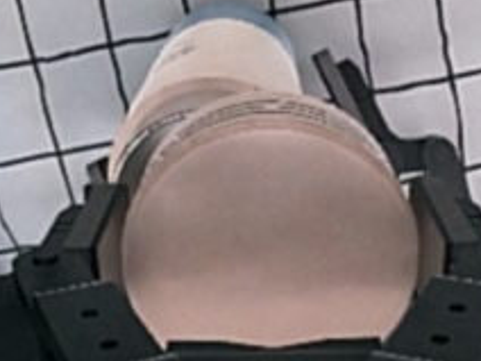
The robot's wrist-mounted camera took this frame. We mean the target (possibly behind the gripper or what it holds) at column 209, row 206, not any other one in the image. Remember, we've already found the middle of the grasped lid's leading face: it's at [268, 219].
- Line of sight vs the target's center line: 23°
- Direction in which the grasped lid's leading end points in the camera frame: [0.00, -0.17, 0.99]
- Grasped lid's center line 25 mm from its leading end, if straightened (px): [271, 267]
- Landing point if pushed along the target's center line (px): [267, 181]

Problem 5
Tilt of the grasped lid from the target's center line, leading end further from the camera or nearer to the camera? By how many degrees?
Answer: Further, 3°

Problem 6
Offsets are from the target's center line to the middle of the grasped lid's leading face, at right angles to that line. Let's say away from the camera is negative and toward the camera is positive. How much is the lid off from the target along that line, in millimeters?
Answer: +8.1 mm
